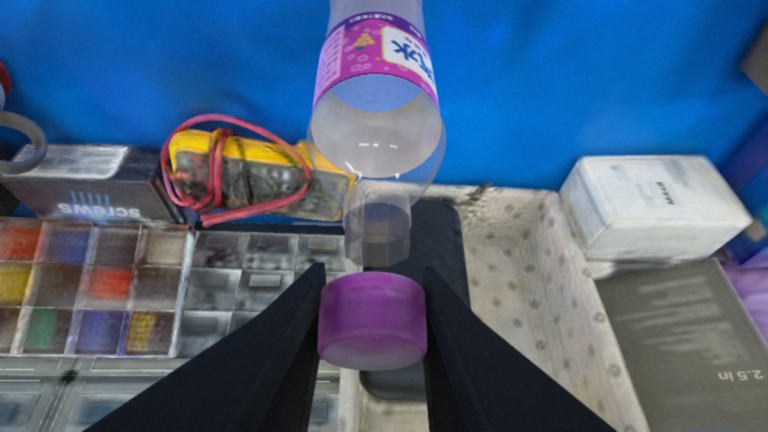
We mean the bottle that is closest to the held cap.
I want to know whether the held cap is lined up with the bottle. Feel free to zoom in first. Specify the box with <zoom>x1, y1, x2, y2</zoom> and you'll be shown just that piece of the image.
<zoom>220, 120, 520, 420</zoom>
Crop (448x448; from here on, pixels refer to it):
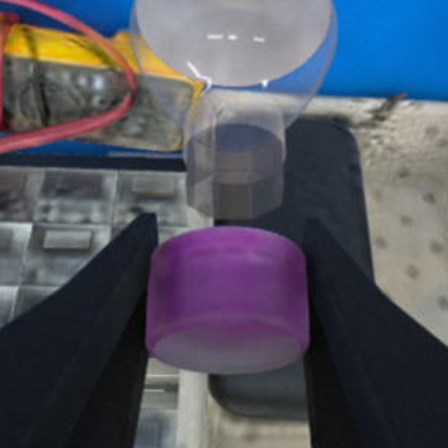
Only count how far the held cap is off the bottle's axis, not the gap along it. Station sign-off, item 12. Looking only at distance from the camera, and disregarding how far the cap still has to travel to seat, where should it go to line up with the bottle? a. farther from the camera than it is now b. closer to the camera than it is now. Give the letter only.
a
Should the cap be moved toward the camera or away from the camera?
away from the camera
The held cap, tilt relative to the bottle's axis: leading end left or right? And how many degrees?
0°
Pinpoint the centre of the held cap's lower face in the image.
[228, 263]
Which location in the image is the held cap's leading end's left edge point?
[150, 264]
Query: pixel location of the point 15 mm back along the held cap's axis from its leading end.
[227, 340]
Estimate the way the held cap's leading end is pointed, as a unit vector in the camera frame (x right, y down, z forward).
[-0.01, -0.79, 0.61]
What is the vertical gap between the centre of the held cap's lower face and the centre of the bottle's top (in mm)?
24.5 mm
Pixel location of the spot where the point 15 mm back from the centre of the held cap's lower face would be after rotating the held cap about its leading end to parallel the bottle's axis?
[228, 341]
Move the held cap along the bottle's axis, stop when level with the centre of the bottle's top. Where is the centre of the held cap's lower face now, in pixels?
[228, 161]
